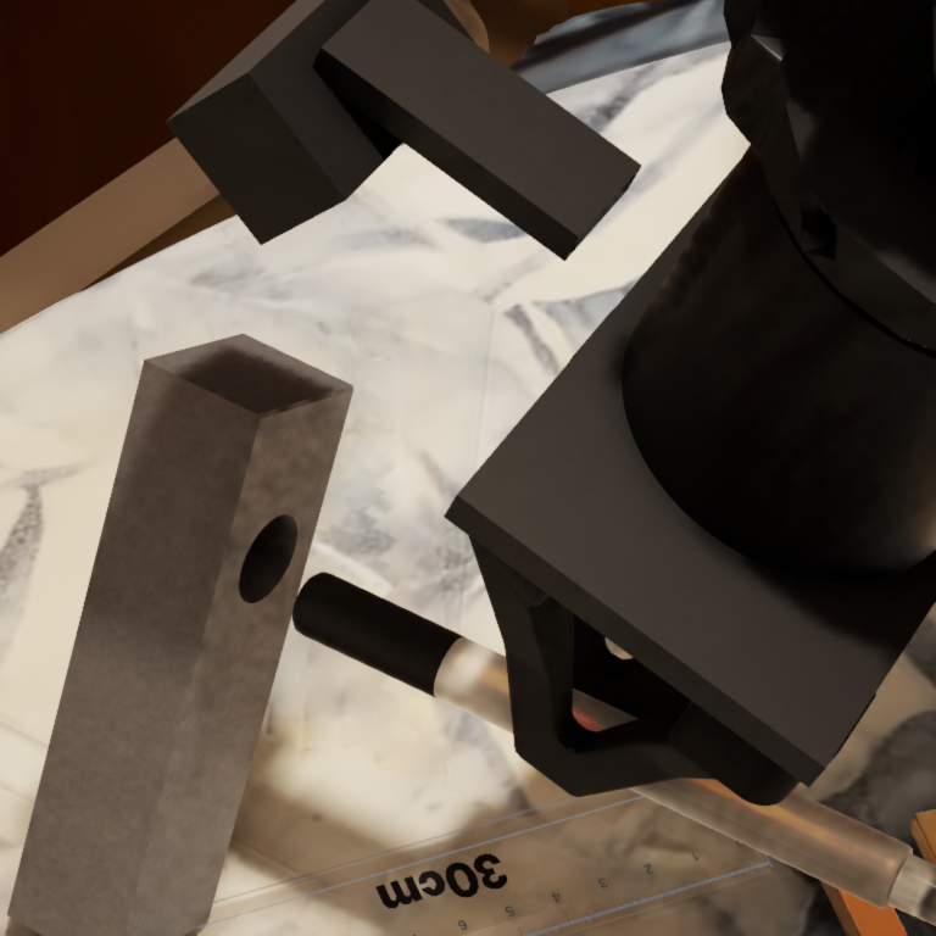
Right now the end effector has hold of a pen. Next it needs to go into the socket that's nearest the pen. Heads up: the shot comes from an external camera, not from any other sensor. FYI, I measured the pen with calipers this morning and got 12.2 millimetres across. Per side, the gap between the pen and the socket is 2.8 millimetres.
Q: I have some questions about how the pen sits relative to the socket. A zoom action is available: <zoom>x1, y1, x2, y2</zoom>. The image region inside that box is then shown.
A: <zoom>110, 410, 530, 830</zoom>
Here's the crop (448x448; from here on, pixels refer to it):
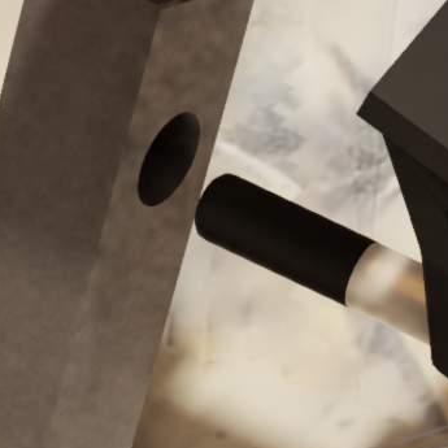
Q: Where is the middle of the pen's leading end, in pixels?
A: x=209, y=202
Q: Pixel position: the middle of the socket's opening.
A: x=169, y=159
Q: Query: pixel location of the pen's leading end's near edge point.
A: x=198, y=196
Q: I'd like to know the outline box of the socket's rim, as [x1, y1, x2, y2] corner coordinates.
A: [137, 112, 199, 206]
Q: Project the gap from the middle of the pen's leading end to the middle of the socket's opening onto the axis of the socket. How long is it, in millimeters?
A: 11.5 mm
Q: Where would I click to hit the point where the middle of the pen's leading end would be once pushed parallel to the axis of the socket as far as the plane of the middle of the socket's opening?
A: x=155, y=174
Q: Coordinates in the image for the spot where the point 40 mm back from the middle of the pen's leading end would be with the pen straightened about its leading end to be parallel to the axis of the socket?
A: x=403, y=301
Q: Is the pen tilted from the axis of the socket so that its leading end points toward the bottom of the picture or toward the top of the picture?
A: down
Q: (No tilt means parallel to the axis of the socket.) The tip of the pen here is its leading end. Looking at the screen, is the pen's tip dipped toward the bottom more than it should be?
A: Yes
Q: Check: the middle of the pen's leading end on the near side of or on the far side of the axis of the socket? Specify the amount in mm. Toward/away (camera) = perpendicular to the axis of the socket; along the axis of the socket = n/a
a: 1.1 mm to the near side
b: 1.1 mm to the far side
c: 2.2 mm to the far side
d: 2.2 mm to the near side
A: d
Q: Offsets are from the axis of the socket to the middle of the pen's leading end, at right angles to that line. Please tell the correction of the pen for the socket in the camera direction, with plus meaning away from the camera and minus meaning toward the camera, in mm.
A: +2.2 mm
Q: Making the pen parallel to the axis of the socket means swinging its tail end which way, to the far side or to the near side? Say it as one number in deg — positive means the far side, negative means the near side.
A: -4
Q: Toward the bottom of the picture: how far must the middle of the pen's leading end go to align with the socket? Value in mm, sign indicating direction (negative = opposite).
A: -3.4
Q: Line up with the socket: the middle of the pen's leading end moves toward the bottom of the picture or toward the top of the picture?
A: up
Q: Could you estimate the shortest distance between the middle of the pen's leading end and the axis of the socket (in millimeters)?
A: 4.1 mm
